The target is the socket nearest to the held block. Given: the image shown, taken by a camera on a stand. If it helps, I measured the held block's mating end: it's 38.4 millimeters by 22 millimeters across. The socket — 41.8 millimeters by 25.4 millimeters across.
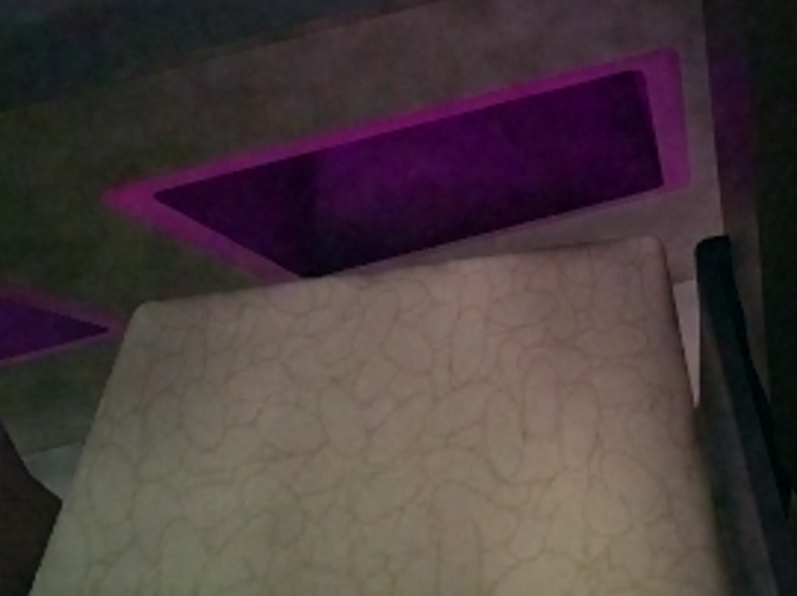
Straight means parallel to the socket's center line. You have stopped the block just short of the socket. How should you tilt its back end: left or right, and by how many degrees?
Right, 6°
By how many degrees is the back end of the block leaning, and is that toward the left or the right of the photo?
6°, toward the left.
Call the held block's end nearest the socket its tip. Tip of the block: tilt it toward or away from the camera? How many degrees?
Toward, 4°
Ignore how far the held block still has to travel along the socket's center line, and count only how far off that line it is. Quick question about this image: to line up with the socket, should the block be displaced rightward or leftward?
It should be displaced rightward.
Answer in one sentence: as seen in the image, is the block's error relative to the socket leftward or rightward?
Its error is leftward.
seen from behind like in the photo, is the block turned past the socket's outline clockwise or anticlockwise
clockwise
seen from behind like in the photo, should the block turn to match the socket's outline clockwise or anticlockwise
anticlockwise
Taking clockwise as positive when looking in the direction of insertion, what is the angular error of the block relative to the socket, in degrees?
7°
